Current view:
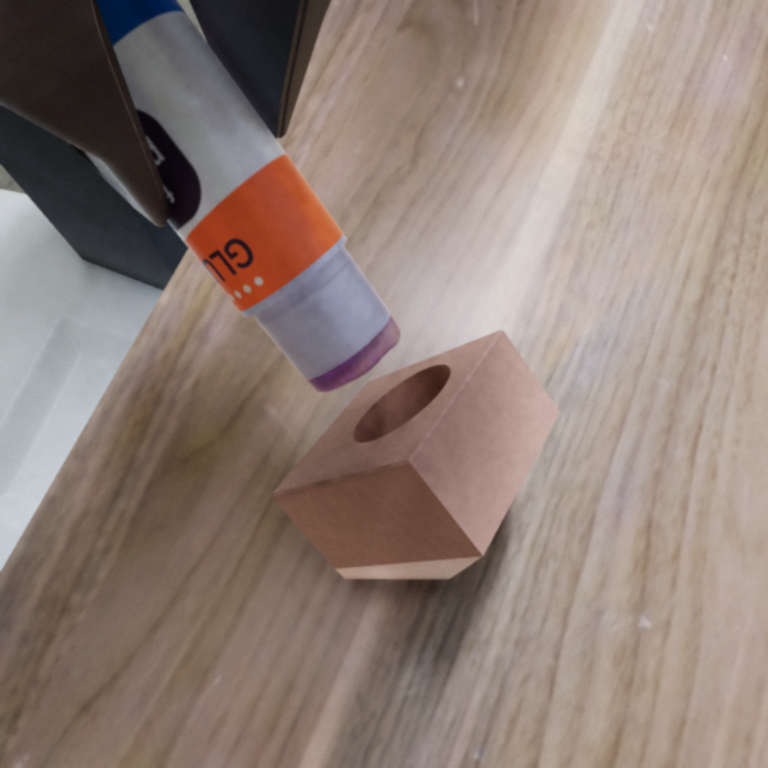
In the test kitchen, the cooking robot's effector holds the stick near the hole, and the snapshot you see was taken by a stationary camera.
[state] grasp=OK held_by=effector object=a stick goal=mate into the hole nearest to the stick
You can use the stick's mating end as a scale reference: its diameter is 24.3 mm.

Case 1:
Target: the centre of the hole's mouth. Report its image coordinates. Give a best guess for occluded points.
[400, 402]
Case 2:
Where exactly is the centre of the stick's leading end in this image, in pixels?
[361, 363]
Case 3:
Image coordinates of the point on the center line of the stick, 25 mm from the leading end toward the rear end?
[293, 273]
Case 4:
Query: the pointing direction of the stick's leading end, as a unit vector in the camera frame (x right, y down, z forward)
[0.57, 0.76, 0.31]
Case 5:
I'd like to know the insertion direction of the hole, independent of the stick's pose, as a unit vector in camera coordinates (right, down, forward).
[0.59, 0.77, 0.26]
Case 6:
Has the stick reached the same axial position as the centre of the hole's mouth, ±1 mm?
no
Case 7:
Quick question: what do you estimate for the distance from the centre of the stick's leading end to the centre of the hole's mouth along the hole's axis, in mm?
13.0
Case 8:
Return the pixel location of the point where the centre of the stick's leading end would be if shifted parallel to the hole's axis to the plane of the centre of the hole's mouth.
[395, 407]
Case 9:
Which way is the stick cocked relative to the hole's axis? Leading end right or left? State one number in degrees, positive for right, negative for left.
0
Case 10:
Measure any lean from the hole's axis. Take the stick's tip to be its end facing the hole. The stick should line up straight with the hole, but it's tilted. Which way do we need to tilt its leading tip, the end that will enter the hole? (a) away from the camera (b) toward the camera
b
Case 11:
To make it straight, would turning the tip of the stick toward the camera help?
Yes
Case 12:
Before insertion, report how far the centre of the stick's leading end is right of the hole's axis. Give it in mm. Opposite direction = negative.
-1.7
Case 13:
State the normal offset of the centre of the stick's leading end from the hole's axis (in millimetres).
1.7
